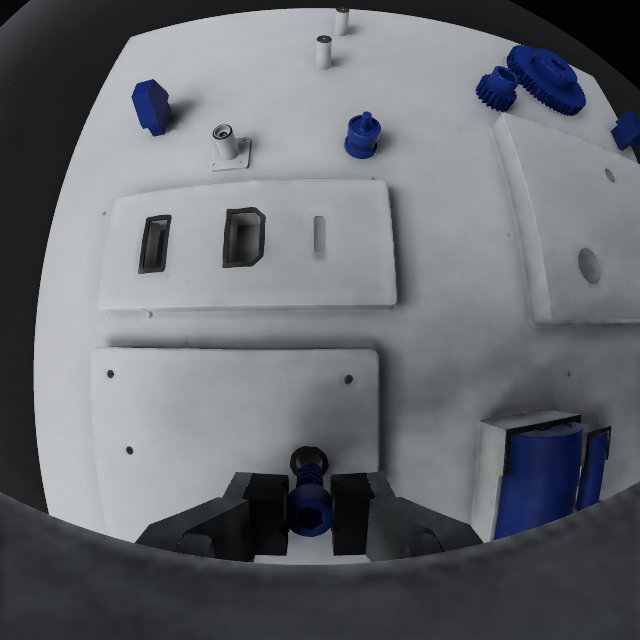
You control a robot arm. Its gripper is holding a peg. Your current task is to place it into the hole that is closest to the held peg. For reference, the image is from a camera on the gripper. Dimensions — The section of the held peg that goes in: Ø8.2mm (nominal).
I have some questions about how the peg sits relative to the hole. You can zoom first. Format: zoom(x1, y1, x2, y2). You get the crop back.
zoom(270, 430, 370, 530)
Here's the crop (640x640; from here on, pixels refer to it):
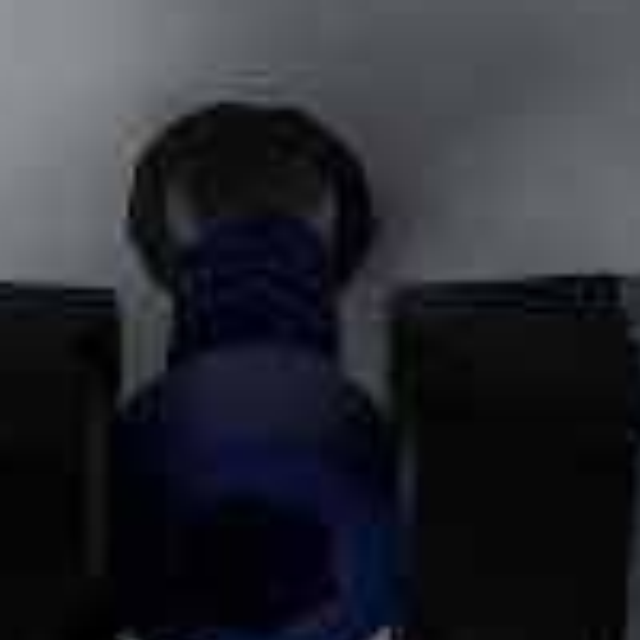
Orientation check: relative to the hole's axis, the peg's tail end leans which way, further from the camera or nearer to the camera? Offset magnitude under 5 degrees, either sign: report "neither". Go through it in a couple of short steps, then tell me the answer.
If it were straight, the peg would be seen about 19° from end-on
It's seen about 26° from end-on
Its tail end leans 26 - 19 = 7° further from the camera, so its leading end points nearer to the camera
=> further
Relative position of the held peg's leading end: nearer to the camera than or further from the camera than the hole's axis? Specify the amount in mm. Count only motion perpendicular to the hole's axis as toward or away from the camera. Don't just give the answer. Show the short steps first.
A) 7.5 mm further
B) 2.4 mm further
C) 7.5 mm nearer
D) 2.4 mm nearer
Leading end at (255, 271), hole at (249, 215)
Gap along the axis ≈ 2.3 mm
Pushed straight in, it lands at (256, 257)
Its miss has a component of 41.4 px further from the camera
Scale that way ≈ 17.26 px/mm
Offset = 41.4 / 17.26 = 2.4 mm
=> B
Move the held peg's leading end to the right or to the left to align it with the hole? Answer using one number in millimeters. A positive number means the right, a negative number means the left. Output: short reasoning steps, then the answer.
Leading end at (255, 271), hole at (249, 215)
Gap along the axis ≈ 2.3 mm
Pushed straight in, it lands at (256, 257)
Its miss has a component of 8.5 px to the right
Scale that way ≈ 18.82 px/mm
Offset = 8.5 / 18.82 = 0.5 mm
=> -0.5
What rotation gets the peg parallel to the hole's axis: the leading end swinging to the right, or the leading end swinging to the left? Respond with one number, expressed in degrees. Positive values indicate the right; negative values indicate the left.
1
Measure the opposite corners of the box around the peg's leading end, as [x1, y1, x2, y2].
[176, 201, 334, 338]
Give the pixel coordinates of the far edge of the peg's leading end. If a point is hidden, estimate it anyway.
(252, 339)
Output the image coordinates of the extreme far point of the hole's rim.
(246, 292)
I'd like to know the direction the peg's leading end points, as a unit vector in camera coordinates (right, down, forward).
[-0.02, 0.02, 1.00]
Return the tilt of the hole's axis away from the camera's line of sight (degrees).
18
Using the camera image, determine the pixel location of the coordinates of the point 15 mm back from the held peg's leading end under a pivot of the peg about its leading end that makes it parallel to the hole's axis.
(251, 375)
